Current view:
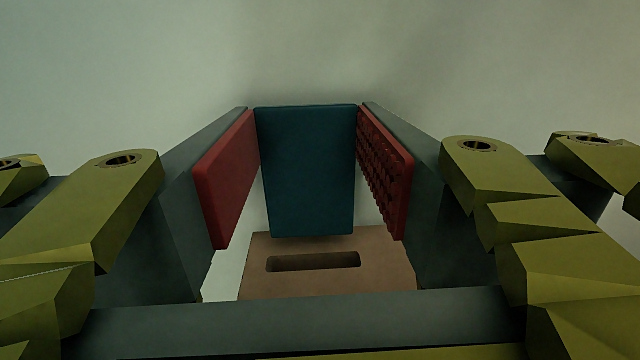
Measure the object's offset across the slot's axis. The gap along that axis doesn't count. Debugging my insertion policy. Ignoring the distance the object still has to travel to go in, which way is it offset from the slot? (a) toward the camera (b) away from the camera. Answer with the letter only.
b
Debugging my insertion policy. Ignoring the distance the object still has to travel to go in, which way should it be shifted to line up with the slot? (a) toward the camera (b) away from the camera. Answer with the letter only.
a
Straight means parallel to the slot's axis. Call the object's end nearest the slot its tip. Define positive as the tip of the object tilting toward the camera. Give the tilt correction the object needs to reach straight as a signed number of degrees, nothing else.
-5.4
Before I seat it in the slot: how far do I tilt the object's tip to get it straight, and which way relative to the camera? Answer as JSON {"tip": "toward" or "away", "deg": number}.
{"tip": "away", "deg": 5.4}
